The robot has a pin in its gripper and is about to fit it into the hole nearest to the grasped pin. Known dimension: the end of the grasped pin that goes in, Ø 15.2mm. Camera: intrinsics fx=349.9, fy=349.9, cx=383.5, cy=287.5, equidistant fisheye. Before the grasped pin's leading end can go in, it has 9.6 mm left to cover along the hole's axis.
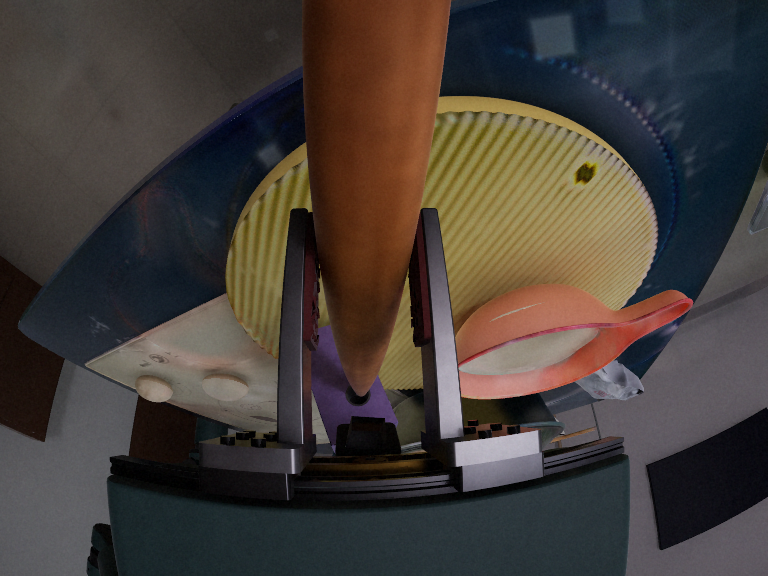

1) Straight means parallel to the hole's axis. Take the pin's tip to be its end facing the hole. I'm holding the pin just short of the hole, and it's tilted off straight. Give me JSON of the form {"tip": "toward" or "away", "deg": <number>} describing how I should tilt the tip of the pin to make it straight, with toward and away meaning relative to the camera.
{"tip": "toward", "deg": 4}
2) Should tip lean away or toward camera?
toward
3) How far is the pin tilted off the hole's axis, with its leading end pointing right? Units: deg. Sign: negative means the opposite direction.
0
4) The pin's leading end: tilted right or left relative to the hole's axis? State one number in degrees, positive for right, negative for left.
0
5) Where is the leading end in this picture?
(361, 391)
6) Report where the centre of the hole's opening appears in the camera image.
(358, 394)
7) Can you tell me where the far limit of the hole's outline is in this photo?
(357, 384)
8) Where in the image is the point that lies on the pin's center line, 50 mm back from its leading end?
(361, 372)
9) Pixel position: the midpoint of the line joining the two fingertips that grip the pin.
(363, 223)
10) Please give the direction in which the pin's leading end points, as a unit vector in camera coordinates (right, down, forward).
[-0.07, 0.51, 0.85]
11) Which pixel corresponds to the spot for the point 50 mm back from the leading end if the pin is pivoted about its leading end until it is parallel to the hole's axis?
(360, 366)
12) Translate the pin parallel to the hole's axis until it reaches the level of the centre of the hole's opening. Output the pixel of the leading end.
(361, 395)
